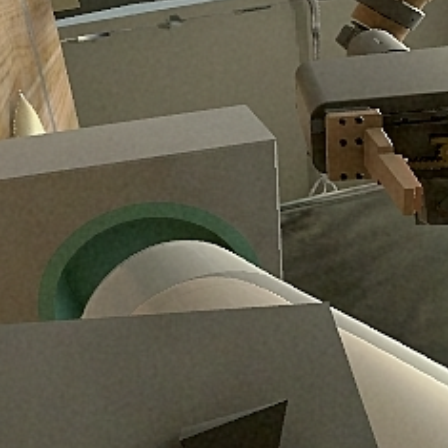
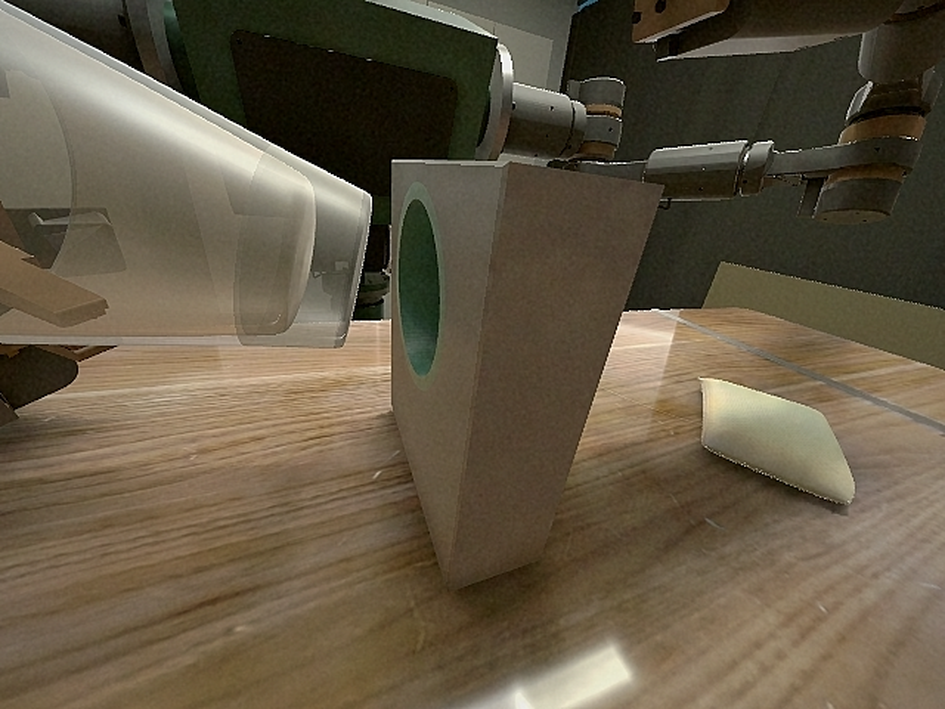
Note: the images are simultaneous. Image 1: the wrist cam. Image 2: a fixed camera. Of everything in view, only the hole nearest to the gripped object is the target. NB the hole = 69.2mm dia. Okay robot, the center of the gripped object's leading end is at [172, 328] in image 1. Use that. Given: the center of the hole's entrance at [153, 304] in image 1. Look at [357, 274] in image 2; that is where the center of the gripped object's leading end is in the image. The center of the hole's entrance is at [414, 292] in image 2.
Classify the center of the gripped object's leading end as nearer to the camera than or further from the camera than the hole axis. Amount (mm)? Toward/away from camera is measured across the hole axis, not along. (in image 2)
Further, 5 mm
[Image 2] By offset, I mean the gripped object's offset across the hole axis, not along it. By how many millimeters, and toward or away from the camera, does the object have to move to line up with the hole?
5 mm toward the camera.
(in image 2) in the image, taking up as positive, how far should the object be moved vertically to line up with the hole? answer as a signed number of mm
-7 mm
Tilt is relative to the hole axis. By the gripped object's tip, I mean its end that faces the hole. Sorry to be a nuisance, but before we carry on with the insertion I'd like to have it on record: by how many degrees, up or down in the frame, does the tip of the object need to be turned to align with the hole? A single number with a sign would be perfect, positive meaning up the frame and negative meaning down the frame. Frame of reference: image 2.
+14°
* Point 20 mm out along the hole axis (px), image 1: [158, 344]
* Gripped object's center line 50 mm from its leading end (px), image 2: [202, 235]
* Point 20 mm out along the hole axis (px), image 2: [363, 292]
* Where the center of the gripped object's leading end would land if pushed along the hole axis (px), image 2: [411, 274]
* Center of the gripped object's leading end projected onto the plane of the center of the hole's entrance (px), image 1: [165, 285]
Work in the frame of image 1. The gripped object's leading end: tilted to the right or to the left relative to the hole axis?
Left
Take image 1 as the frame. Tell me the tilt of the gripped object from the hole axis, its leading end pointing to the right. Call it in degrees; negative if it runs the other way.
-13
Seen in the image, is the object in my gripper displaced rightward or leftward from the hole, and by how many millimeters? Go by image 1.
Rightward, 5 mm
